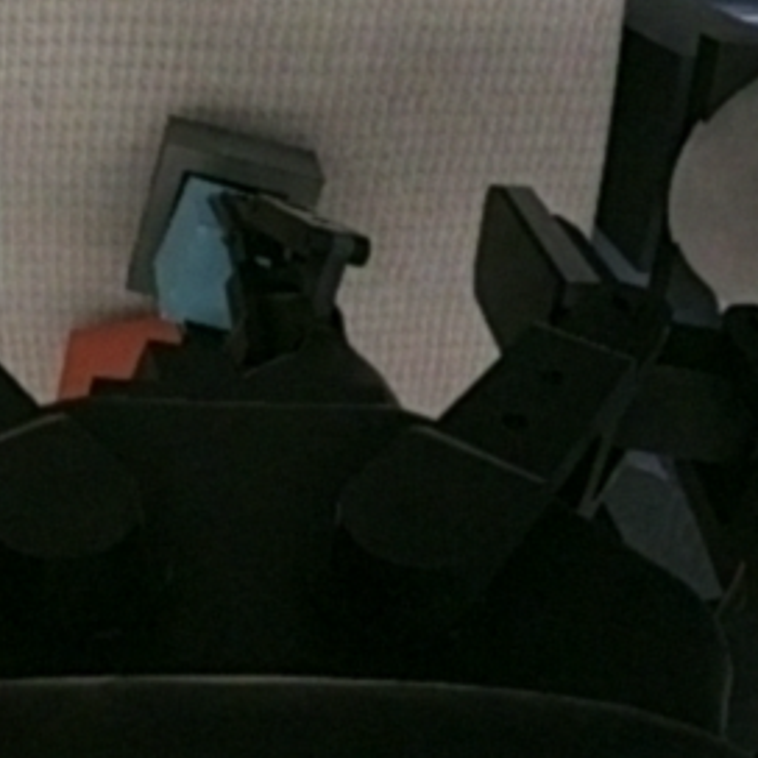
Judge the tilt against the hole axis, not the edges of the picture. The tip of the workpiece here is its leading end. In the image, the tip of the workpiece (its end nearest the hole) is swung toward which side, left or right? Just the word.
left

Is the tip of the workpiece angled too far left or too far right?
Too far left

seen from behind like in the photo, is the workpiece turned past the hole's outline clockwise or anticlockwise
clockwise
